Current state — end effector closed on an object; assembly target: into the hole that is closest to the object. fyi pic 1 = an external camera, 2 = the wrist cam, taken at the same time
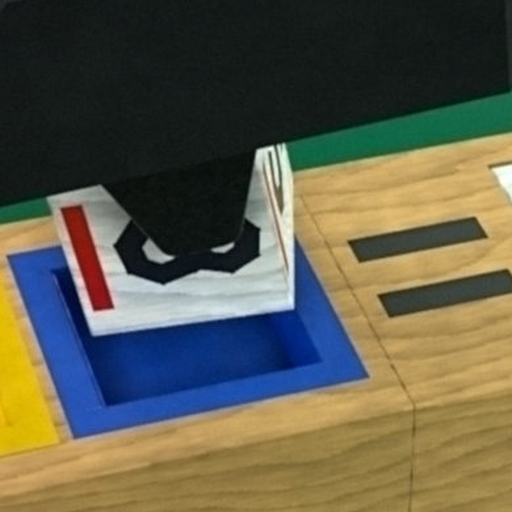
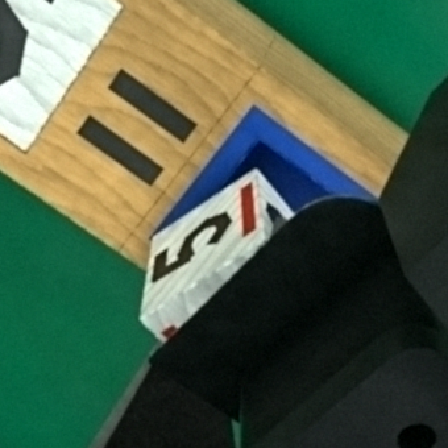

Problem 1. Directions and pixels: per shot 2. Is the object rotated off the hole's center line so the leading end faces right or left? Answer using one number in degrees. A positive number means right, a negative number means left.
-10

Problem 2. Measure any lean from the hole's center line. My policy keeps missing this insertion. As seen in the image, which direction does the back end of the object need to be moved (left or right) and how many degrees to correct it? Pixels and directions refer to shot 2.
Left, 10 degrees

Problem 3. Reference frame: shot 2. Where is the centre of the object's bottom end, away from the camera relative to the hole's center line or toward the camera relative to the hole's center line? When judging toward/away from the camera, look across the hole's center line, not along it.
Away

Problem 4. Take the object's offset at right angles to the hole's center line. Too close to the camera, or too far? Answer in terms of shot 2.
Too far.

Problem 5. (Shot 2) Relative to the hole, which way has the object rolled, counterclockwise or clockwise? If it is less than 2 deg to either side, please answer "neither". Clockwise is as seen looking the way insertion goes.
Clockwise

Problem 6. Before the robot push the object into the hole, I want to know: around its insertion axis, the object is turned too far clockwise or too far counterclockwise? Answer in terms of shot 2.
Too far clockwise

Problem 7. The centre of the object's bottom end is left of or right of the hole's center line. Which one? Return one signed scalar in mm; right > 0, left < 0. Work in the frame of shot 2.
-5.9

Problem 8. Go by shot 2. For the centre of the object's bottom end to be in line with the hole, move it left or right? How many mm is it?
5.9 mm right

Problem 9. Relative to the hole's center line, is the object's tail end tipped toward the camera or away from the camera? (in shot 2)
Away

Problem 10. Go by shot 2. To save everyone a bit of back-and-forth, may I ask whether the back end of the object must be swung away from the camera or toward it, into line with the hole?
Toward
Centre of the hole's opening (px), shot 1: (183, 315)
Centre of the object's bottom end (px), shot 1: (195, 256)
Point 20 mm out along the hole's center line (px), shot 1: (179, 207)
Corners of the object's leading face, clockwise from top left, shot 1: (102, 205), (293, 178), (294, 310), (92, 337)
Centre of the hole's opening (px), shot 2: (272, 227)
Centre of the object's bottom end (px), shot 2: (242, 246)
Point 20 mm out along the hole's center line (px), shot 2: (264, 266)
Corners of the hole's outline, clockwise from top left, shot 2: (258, 138), (366, 218), (284, 309), (180, 236)
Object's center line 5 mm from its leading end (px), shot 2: (242, 258)
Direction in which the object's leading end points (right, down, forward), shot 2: [-0.07, -0.44, 0.90]
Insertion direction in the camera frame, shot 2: [0.08, -0.33, 0.94]
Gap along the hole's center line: 5.7 mm
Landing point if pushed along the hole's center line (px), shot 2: (245, 236)
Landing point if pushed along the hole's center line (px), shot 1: (196, 286)

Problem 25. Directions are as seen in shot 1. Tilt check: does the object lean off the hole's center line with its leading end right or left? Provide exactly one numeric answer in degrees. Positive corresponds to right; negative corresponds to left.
11

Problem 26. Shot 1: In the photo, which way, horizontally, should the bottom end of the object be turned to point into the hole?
Left
